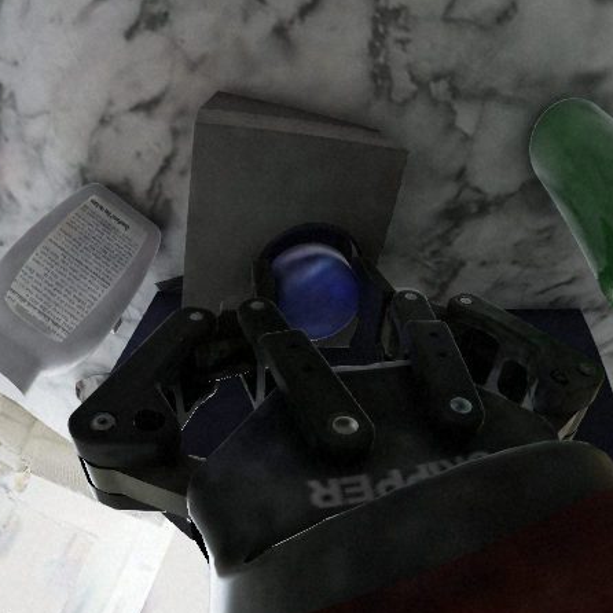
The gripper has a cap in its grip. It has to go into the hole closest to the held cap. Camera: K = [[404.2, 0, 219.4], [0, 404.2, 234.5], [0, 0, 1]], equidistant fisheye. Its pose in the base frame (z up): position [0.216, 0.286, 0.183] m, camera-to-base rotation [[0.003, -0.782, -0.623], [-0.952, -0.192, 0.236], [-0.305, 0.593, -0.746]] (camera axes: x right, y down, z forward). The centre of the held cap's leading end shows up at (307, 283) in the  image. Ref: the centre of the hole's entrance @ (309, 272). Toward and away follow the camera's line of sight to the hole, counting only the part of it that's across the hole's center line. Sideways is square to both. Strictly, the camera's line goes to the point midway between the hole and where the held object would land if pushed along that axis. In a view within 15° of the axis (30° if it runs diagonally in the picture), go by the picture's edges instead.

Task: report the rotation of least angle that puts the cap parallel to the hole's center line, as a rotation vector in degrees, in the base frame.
[1, -5, -2]
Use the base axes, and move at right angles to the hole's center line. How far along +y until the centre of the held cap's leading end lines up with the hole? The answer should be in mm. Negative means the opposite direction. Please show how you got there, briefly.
Move right ≈ 2.4 mm, along [0.37, -0.86, -0.35]
Move farther from the camera ≈ -3.1 mm, along [-0.91, -0.42, 0.06]
y: 2.4 × -0.86 + -3.1 × -0.42 = -0.8 mm
So: -0.8
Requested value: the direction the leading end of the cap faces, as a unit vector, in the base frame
[-0.29, 0.27, -0.92]
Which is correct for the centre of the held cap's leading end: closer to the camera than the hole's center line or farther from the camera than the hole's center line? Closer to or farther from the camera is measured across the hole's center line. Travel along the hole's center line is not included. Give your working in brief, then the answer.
Leading end at (307, 283), hole at (309, 272)
Gap along the axis ≈ 3.0 mm
Pushed straight in, it lands at (306, 279)
Its miss has a component of 5.8 px farther from the camera
Scale that way ≈ 1.89 px/mm
Offset = 5.8 / 1.89 = 3.1 mm
So: Farther
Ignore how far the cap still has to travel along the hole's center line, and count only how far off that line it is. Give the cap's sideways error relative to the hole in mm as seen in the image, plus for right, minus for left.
-2.4 mm
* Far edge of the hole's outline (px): (322, 309)
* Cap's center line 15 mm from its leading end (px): (314, 301)
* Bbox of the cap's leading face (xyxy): [263, 242, 350, 320]
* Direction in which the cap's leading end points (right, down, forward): [0.02, -0.37, 0.93]
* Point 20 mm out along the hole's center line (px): (319, 299)
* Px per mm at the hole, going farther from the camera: 1.9
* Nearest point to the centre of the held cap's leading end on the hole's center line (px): (311, 276)
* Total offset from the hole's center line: 3.9 mm
